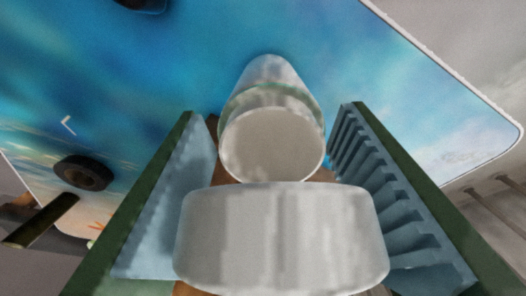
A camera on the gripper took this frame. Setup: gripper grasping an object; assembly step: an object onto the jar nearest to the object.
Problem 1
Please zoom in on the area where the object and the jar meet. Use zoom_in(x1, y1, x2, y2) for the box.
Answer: zoom_in(160, 46, 410, 296)
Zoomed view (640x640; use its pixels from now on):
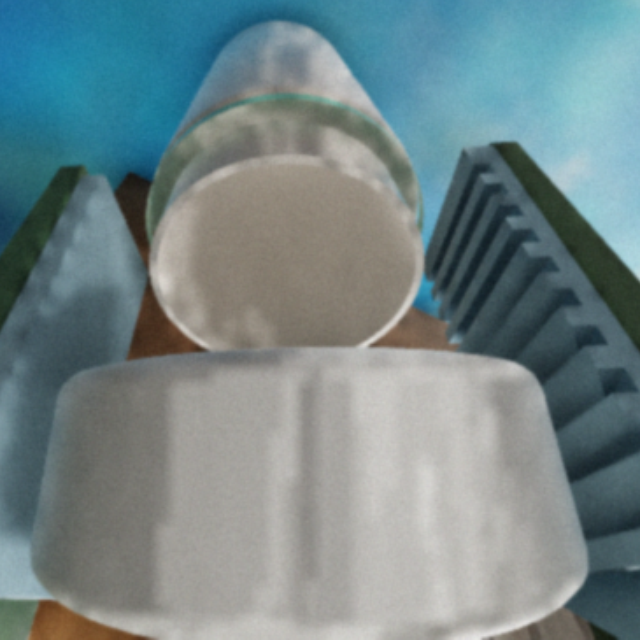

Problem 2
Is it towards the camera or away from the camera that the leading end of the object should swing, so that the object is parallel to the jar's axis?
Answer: away
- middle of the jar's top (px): [285, 283]
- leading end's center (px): [290, 383]
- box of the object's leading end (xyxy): [65, 341, 532, 398]
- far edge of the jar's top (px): [288, 368]
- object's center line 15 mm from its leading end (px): [296, 529]
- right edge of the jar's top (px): [423, 277]
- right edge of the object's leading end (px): [503, 379]
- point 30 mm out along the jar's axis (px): [293, 482]
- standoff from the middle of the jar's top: 18.5 mm
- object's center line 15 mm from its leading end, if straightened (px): [297, 523]
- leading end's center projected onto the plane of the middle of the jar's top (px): [286, 284]
